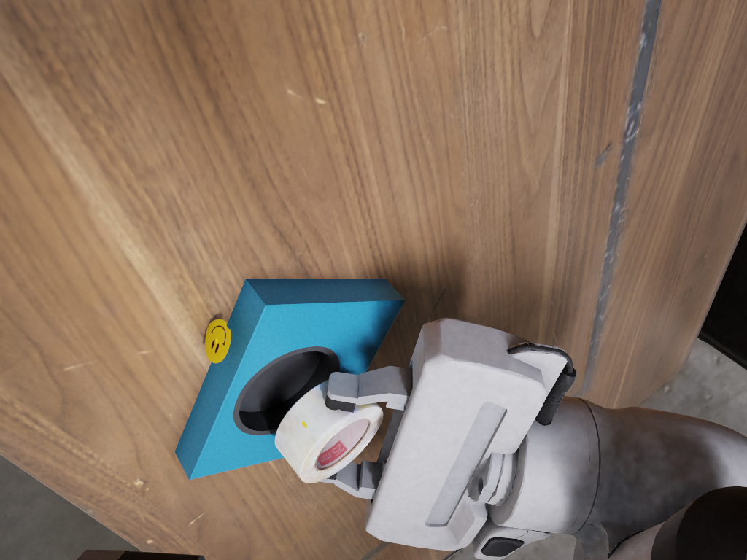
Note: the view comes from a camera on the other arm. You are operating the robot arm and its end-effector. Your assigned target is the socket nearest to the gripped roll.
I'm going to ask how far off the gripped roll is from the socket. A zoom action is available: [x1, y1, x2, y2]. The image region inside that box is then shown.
[180, 310, 420, 550]
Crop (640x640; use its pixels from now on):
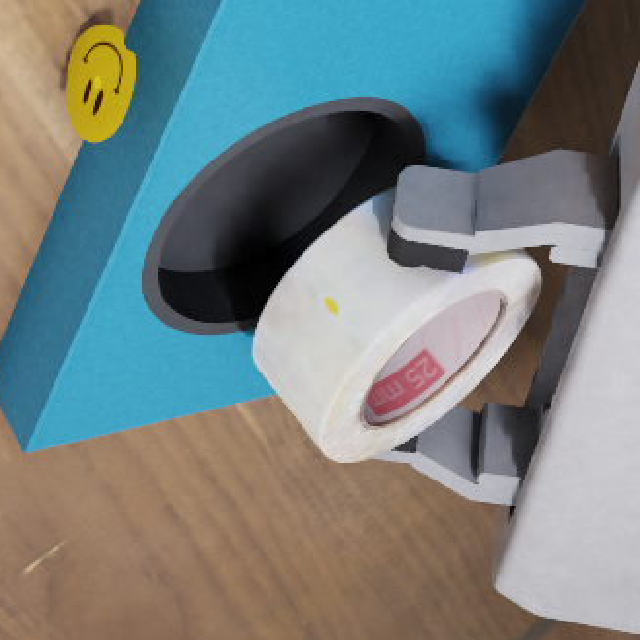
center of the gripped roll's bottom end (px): (361, 277)
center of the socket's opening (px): (288, 220)
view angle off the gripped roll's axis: 66.2°
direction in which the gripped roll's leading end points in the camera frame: [-0.64, -0.60, 0.48]
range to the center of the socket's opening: 42.5 cm
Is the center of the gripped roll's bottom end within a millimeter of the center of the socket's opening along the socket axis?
no
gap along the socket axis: 11.2 mm
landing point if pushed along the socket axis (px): (338, 245)
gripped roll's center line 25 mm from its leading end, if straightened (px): (415, 353)
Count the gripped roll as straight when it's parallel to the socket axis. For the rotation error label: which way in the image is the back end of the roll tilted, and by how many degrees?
Right, 4.6°
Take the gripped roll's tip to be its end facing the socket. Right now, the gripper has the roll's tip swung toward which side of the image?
Left
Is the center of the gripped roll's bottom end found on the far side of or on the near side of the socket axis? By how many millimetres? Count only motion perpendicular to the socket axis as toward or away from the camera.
far side, 22.8 mm
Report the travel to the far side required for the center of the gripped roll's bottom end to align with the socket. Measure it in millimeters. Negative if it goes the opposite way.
-22.8
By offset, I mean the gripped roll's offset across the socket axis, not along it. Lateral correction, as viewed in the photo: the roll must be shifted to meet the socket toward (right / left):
Left
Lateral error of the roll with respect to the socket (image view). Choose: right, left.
Right
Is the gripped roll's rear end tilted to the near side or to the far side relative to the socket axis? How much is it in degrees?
far side, 5.5°
